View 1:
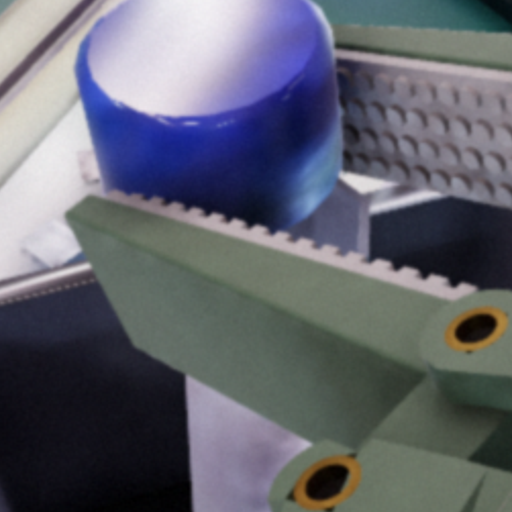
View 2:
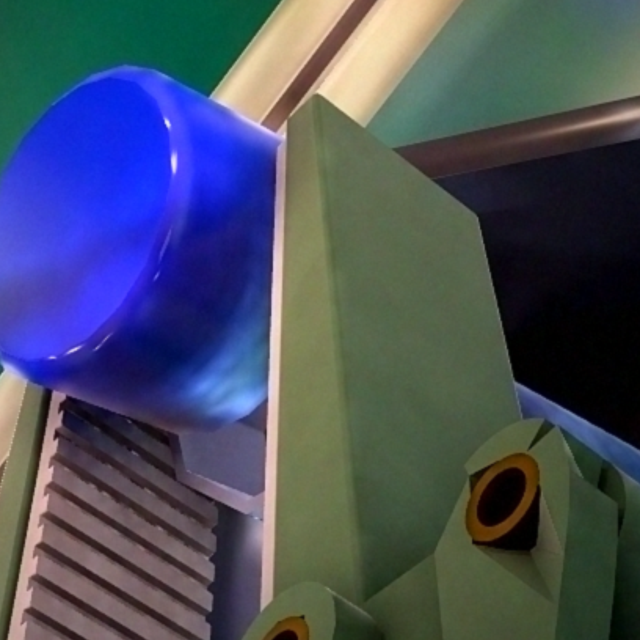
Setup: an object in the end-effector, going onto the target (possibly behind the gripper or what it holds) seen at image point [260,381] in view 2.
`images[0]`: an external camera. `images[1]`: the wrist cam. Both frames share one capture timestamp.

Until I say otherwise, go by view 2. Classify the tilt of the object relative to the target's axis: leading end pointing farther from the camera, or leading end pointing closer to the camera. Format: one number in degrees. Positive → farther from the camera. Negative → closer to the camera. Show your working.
Leading end at (219, 282)
20 mm back along its center line: (80, 221)
If it were straight, that would be at (95, 218)
The difference has a component of 12.2 px farther from the camera
At about 6.36 px/mm, that's 12.2 / 6.36 = 1.9 mm
Its tail end leans asin(1.9 / 20) = 5° that way, so its leading end points closer to the camera
Answer: -5

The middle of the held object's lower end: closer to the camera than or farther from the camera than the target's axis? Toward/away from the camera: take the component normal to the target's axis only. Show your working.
View 2: leading end at (219, 282), target at (260, 381)
View 1: leading end at (223, 160), target at (273, 223)
Let g be the gap along the axis, d the offset away from view 2's camera, and s the offset downward in view 2
s ≈ -7.6 mm
In view 2 it looks 8.6 mm out along the axis: 0.67 g + 0.74 d + 0.02 s = 8.6
In view 1 it looks -7.1 mm across the axis (right is positive): -0.99 d - 0.13 s = -7.1
Solving: g = 4.0 mm, d = 8.2 mm
Answer: farther
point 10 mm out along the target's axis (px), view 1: (273, 169)
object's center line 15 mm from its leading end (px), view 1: (209, 79)
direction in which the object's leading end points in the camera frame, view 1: [0.05, 0.77, 0.63]
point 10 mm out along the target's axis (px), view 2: (201, 353)
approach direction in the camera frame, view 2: [0.65, 0.33, 0.68]
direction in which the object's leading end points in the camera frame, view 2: [0.73, 0.32, 0.61]
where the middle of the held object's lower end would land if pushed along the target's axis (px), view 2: (242, 294)
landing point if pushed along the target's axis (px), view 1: (223, 182)

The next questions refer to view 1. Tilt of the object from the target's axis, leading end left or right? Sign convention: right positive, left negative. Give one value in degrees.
6

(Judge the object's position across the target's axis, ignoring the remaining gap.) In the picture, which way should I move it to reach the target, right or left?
right

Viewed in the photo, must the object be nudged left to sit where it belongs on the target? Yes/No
No
